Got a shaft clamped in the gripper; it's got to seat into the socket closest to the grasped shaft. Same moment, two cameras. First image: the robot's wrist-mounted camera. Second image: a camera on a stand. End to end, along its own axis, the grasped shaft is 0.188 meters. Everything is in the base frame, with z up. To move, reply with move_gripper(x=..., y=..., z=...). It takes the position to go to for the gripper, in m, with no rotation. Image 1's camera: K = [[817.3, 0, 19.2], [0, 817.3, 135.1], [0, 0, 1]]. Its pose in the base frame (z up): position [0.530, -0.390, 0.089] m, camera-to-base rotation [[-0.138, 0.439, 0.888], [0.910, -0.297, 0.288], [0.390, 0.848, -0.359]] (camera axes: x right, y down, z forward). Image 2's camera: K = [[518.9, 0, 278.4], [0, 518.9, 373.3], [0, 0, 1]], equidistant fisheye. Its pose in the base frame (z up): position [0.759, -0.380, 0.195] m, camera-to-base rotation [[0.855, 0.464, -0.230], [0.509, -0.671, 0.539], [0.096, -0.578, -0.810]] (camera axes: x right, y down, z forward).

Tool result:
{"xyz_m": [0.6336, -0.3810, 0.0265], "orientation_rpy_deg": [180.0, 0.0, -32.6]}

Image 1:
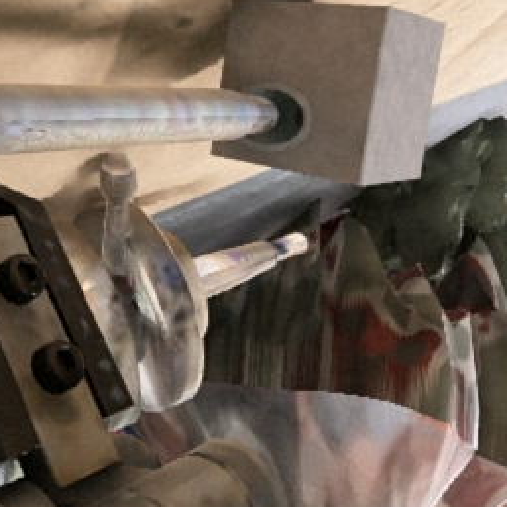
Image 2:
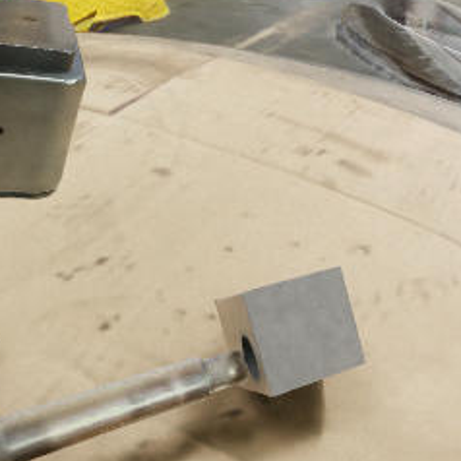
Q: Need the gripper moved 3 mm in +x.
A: move_gripper(x=0.6366, y=-0.3810, z=0.0265)
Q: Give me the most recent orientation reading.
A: [180.0, 0.0, -32.6]
